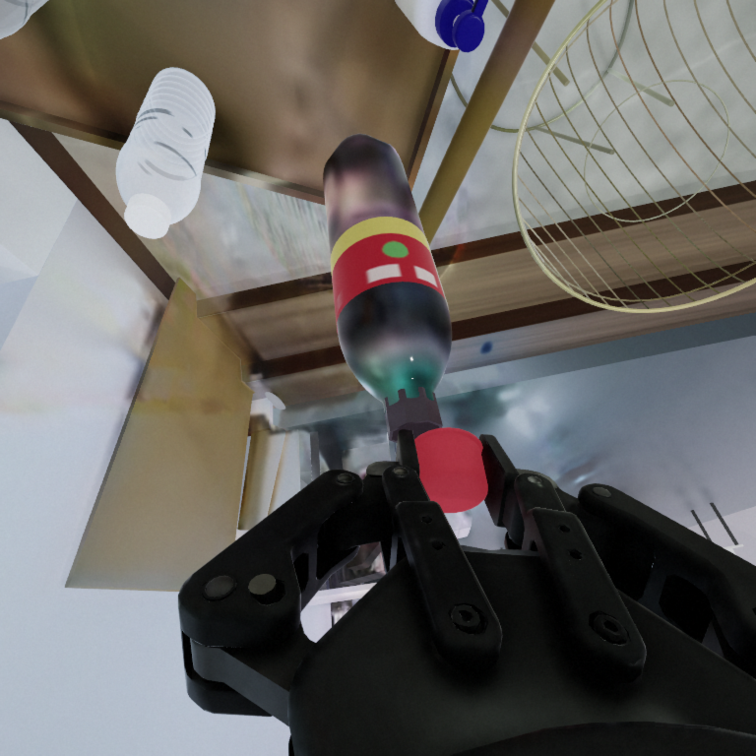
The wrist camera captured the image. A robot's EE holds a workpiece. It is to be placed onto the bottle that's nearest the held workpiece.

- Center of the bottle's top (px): (415, 433)
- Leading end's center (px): (445, 452)
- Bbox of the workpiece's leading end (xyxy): [407, 426, 483, 475]
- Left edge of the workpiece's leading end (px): (408, 457)
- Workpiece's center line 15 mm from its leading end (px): (448, 481)
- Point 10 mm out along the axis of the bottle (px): (419, 453)
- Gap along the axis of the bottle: 11.9 mm
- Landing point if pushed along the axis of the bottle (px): (439, 428)
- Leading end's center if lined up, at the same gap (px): (420, 457)
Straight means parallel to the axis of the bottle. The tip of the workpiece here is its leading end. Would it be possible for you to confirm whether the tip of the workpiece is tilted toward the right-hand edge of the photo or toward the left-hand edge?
It is tilted toward the right-hand edge.
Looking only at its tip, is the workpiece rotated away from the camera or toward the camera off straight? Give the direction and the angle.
Away from the camera, 20°
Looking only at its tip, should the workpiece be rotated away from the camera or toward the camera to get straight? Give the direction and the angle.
Toward the camera, 20°
